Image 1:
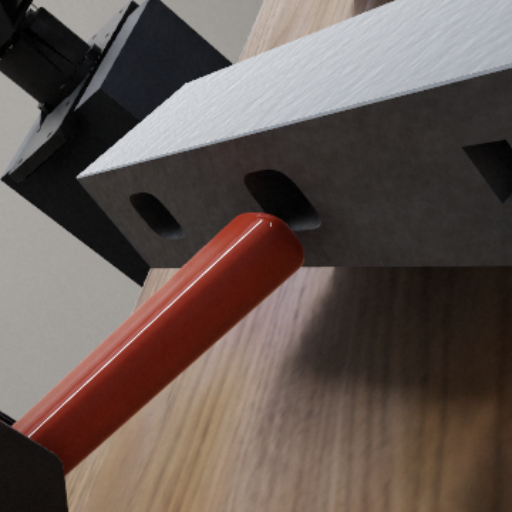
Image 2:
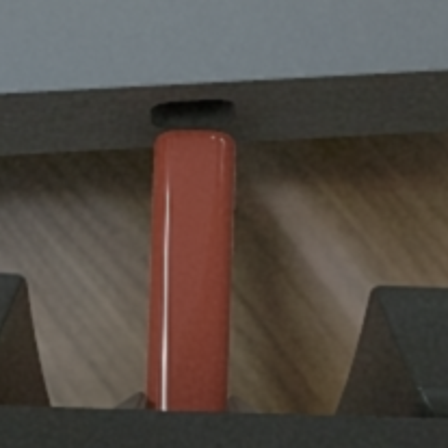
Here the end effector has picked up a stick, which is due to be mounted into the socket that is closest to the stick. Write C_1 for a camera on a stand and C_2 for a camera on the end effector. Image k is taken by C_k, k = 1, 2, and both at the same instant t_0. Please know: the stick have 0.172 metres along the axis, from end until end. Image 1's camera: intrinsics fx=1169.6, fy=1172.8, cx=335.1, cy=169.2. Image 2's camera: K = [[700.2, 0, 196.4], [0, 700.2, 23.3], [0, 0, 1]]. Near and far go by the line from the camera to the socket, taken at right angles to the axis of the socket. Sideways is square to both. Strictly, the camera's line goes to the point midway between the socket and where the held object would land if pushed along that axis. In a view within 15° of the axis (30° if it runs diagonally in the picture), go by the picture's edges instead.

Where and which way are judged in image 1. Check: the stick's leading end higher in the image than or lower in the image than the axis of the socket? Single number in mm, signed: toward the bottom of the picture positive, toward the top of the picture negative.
4.0
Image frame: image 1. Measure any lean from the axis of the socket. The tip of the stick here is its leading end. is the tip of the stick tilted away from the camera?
no
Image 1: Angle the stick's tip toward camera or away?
away
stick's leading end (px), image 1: (281, 229)
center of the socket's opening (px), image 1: (281, 200)
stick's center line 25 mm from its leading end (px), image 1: (185, 318)
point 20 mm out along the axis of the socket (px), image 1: (208, 270)
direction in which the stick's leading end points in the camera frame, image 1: [0.69, -0.64, 0.33]
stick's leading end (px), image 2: (195, 135)
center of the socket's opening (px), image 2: (193, 114)
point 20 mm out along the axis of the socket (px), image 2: (198, 190)
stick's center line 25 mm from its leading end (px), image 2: (192, 234)
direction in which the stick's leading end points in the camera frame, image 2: [0.03, -0.82, 0.58]
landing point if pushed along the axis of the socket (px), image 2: (194, 122)
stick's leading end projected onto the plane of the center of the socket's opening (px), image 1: (294, 216)
